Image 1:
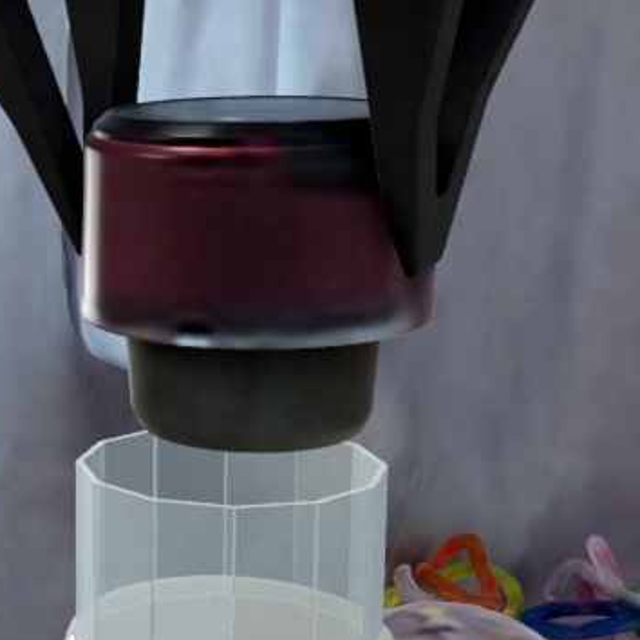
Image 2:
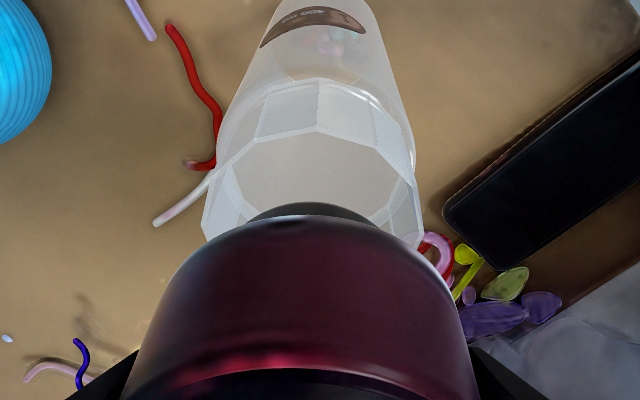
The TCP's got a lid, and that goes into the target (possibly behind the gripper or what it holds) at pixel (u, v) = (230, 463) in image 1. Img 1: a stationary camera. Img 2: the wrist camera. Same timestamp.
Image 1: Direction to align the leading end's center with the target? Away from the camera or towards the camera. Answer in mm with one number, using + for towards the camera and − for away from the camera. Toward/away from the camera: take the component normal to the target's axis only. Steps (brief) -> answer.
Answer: Image 1: leading end at (250, 425), target at (230, 463)
Image 2: leading end at (312, 268), target at (312, 230)
Let g be the gap along the axis, d the offset away from image 1's camera, and s the offset to the right in image 1
s ≈ 3.7 mm
In image 1 it looks 7.8 mm out along the axis: 0.96 g + 0.27 d = 7.8
In image 2 it looks 10.7 mm out along the axis: 0.58 g + 0.71 d + 0.39 s = 10.7
Solving: g = 5.8 mm, d = 8.3 mm
Answer: 8.3

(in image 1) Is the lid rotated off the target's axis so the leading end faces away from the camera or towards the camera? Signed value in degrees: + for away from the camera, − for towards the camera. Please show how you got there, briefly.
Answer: If it were straight, the lid would be seen about 76° from end-on
It's seen about 75° from end-on
Its back end leans 76 - 75 = 1° towards the camera, so its leading end points away from the camera
Answer: 1
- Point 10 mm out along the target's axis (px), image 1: (231, 415)
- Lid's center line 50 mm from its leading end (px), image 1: (254, 183)
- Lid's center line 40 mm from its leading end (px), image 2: (305, 390)
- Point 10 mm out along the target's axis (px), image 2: (310, 252)
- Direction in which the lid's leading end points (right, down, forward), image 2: [0.02, -0.52, 0.85]
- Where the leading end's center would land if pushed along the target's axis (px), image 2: (313, 255)
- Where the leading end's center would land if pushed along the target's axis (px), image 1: (249, 452)

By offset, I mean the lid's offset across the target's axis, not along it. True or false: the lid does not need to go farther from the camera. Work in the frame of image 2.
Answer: True
